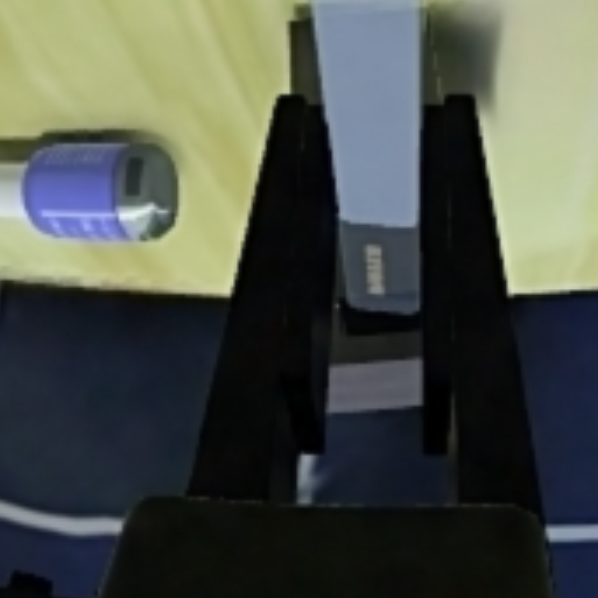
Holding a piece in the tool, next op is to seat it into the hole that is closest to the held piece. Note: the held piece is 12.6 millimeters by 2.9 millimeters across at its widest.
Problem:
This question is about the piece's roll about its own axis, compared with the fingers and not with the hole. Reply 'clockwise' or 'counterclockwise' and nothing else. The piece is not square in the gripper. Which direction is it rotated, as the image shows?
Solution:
clockwise

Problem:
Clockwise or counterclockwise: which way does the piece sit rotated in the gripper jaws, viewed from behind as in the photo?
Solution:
Clockwise

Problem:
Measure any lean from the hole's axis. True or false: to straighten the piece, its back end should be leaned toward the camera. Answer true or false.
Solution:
true

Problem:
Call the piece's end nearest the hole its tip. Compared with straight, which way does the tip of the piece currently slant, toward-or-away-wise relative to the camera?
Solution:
Toward the camera

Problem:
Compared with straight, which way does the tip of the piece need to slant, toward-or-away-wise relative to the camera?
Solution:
Away from the camera

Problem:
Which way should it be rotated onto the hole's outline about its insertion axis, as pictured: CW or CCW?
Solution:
CCW

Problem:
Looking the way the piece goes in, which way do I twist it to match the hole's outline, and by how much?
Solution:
Counterclockwise, 12°

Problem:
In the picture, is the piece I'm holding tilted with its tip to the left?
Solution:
Yes

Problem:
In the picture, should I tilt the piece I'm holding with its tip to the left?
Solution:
No

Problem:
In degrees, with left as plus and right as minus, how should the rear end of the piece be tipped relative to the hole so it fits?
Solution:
+2°
